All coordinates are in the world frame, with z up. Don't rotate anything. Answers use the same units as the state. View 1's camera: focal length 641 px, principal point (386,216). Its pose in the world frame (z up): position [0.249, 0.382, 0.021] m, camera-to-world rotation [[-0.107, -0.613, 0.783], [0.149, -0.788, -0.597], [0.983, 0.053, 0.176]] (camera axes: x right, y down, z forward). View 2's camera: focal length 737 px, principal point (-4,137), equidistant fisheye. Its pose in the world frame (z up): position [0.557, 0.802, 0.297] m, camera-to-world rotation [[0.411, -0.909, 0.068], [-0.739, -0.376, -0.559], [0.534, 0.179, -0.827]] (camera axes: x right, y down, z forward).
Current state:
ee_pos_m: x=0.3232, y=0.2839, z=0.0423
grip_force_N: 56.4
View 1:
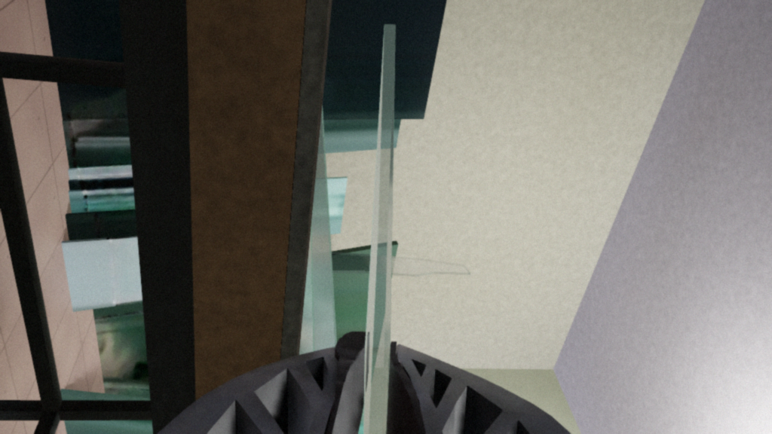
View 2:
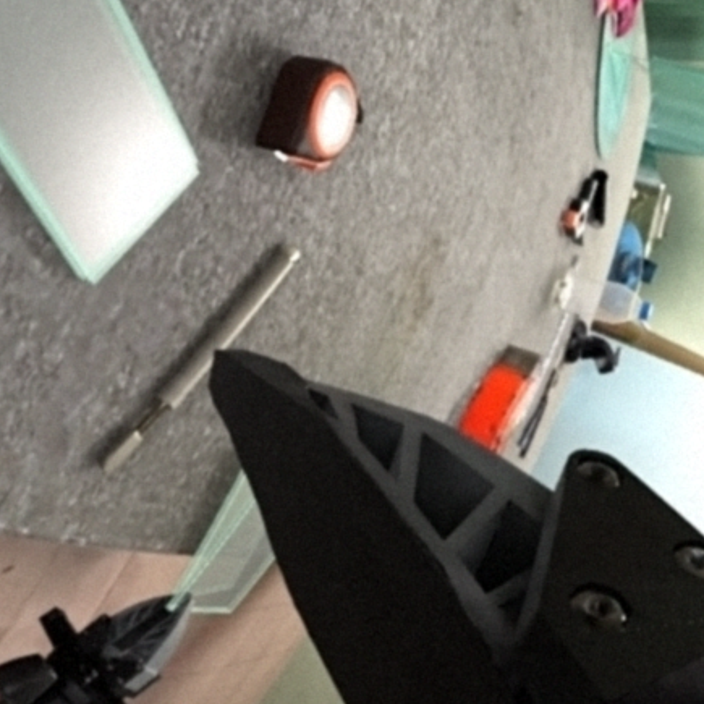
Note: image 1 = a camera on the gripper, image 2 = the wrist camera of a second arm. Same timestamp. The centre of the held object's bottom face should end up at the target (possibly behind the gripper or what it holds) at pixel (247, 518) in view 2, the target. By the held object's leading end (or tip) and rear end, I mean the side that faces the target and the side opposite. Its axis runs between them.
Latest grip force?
56.4 N
